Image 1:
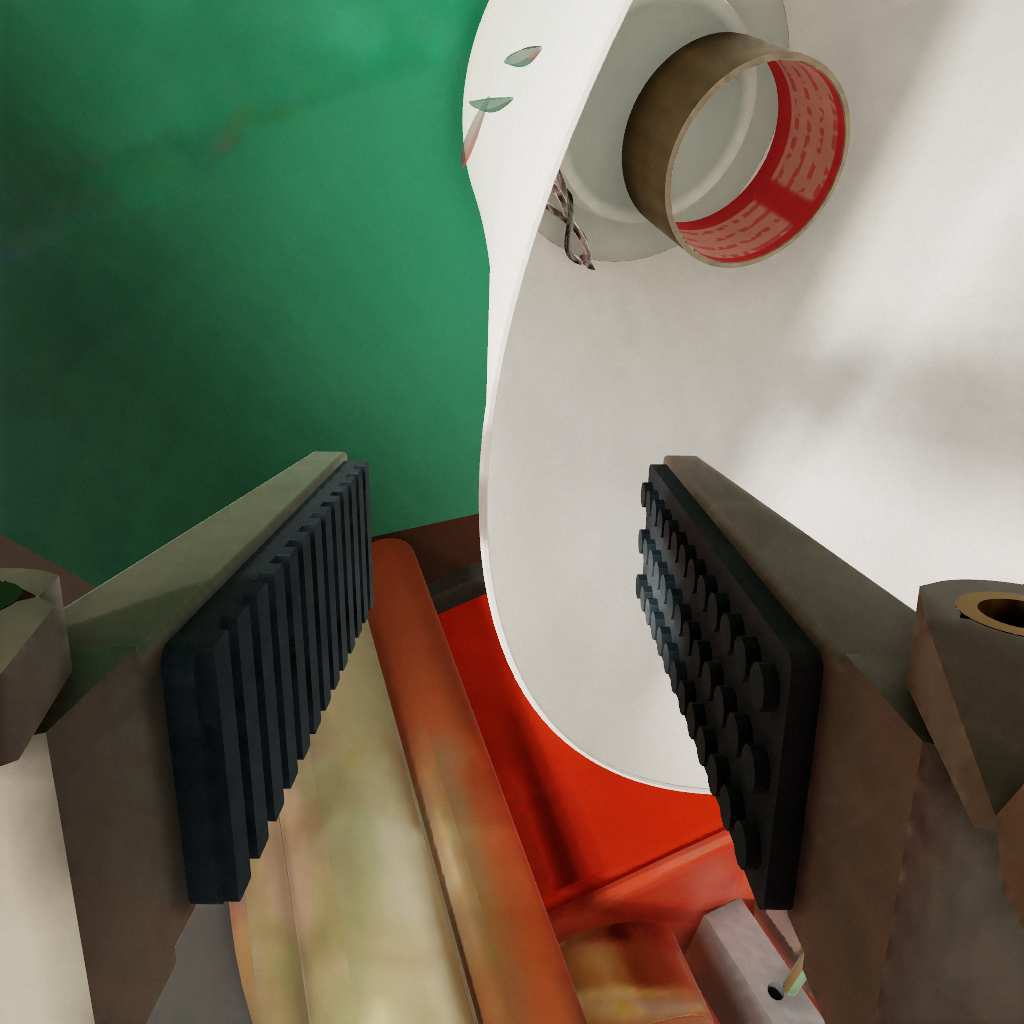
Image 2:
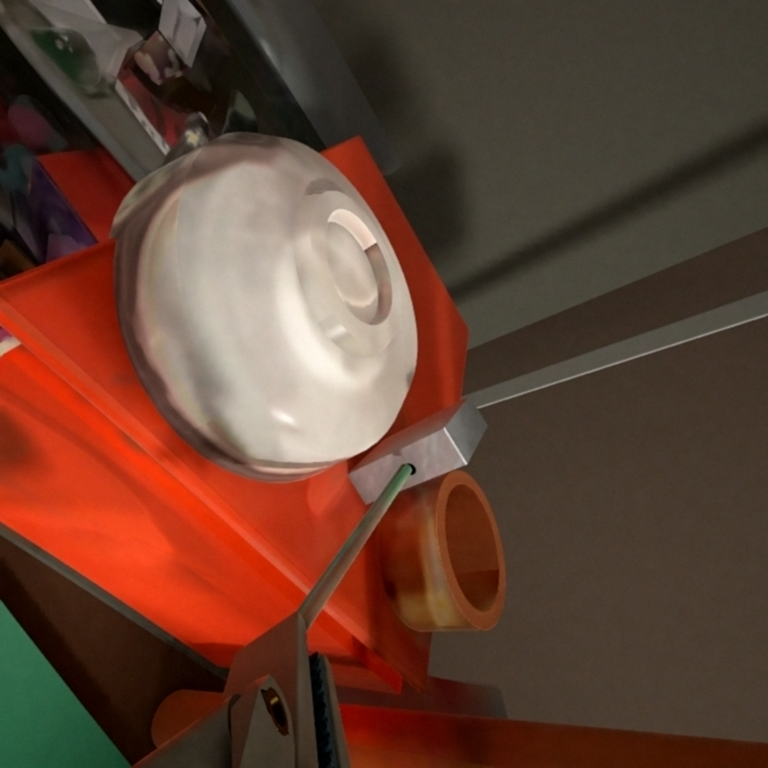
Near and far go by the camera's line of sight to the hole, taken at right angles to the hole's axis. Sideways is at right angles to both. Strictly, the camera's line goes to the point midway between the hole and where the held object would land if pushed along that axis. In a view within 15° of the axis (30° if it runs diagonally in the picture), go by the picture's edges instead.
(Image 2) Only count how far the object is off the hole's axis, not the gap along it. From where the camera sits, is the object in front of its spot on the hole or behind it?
in front

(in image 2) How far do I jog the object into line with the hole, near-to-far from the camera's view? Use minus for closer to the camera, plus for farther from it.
+4.0 mm

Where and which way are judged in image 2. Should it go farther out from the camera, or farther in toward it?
Farther out from the camera, 4.0 mm.

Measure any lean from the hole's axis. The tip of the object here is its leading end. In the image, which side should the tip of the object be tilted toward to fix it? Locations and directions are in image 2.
Right

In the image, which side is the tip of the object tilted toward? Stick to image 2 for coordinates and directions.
Left

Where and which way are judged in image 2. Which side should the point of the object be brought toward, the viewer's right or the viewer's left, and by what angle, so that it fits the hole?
The viewer's right, 3.1°
